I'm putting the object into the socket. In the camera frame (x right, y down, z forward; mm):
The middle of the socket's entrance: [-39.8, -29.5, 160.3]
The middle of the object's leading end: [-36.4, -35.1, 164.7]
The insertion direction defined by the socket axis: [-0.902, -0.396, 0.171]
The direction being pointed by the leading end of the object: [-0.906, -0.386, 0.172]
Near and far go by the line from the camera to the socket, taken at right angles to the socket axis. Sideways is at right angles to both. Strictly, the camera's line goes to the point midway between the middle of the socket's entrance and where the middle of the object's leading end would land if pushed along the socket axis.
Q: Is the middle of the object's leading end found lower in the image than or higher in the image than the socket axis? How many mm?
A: Higher, 6.0 mm
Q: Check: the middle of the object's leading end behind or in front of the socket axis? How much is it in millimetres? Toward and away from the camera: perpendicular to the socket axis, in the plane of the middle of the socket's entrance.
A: Behind, 5.1 mm
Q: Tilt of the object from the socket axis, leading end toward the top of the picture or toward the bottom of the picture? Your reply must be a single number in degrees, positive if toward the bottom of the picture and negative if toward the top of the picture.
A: 1
